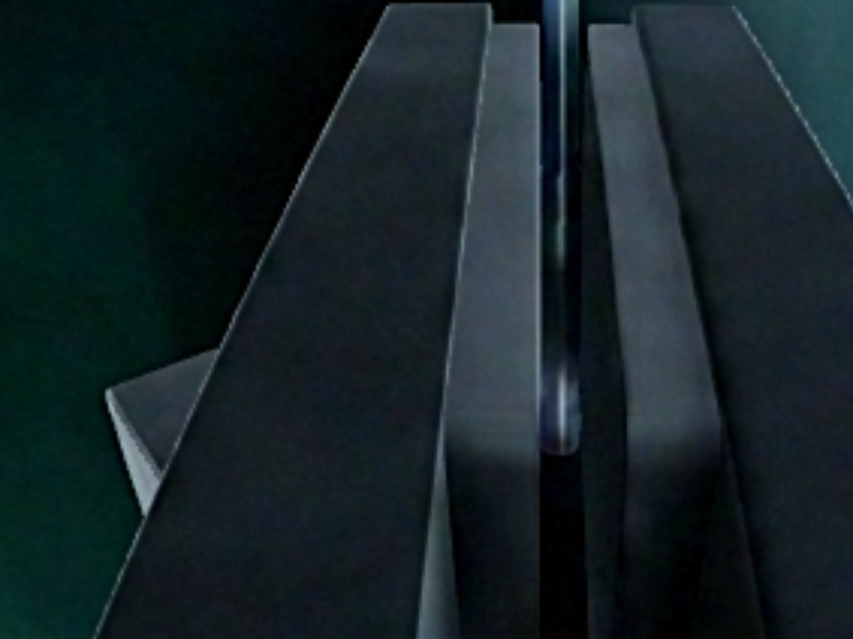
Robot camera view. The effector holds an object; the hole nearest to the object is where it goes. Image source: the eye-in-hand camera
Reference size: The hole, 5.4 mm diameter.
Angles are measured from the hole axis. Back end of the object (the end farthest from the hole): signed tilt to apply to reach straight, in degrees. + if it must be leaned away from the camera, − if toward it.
-7°
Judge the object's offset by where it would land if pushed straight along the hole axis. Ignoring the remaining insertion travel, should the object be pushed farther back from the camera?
No.
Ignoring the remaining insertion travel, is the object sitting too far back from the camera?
Yes.
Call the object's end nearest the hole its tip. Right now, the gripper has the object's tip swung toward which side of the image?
Left
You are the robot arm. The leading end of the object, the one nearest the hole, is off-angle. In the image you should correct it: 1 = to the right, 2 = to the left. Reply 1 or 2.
1
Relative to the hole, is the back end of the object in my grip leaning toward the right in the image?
Yes
